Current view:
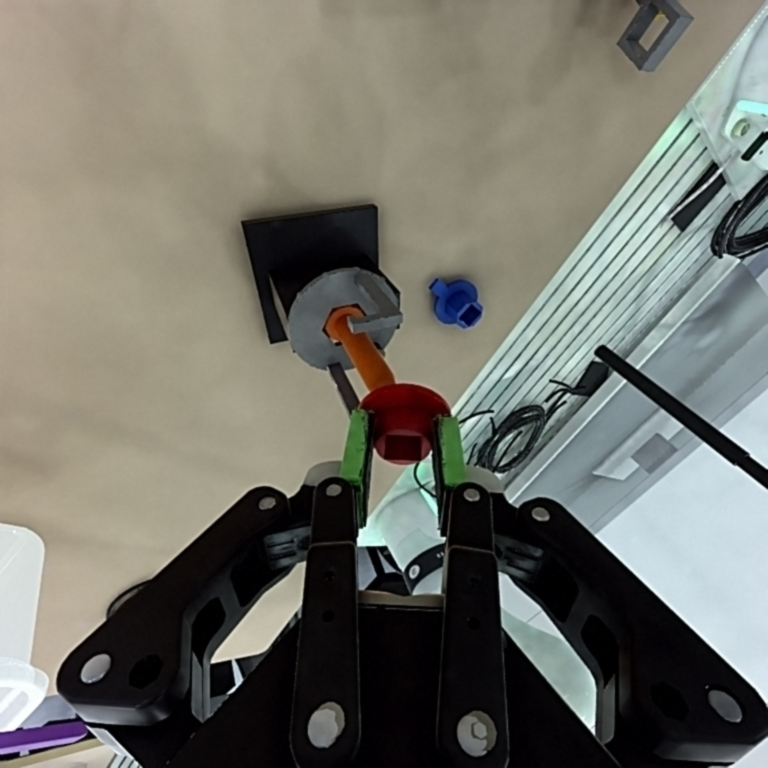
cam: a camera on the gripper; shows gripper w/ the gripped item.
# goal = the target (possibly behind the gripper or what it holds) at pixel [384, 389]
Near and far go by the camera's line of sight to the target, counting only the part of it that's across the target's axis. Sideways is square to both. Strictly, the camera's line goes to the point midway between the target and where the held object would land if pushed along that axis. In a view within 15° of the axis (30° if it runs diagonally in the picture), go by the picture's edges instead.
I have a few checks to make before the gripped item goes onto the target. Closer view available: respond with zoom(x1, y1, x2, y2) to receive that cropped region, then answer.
zoom(330, 350, 490, 510)
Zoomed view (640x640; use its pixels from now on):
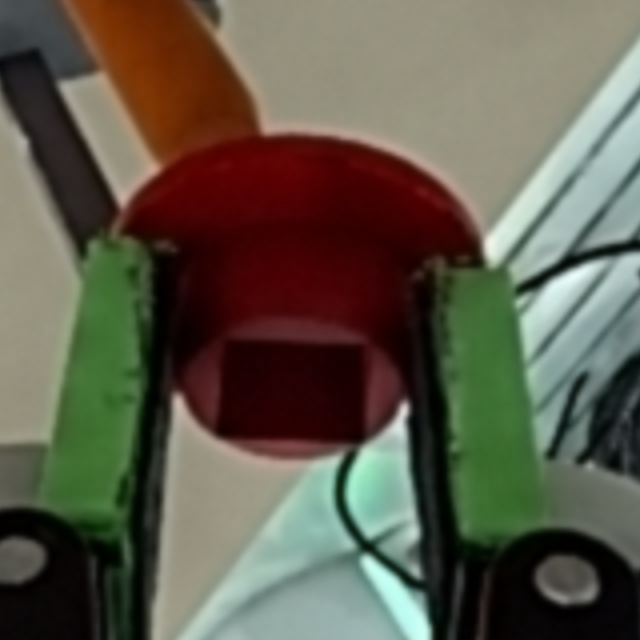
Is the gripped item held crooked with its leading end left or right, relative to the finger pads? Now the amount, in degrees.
0.4° right
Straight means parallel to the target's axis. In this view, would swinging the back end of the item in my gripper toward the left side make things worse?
Yes
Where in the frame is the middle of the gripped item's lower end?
(295, 274)
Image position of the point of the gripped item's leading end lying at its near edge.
(227, 137)
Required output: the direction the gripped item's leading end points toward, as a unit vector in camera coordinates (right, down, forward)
[0.06, -0.65, 0.76]
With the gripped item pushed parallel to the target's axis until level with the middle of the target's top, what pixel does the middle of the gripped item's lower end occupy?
(221, 154)
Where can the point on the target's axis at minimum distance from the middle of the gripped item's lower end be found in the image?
(292, 277)
